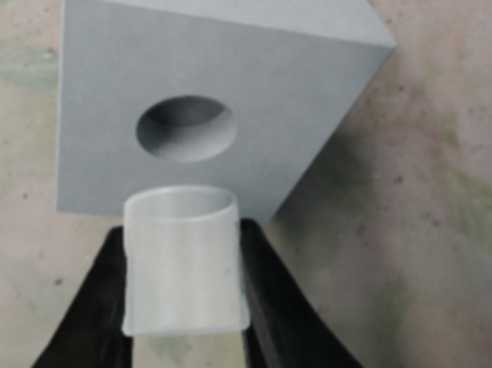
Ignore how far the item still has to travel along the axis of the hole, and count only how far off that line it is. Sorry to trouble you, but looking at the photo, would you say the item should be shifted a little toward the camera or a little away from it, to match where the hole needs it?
away
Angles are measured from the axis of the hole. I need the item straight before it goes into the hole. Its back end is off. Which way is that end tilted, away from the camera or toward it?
Away from the camera.
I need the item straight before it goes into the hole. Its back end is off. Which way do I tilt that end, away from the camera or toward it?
Toward the camera.
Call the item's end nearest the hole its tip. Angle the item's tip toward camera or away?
away
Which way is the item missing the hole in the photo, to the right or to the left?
It's missing it to the left.
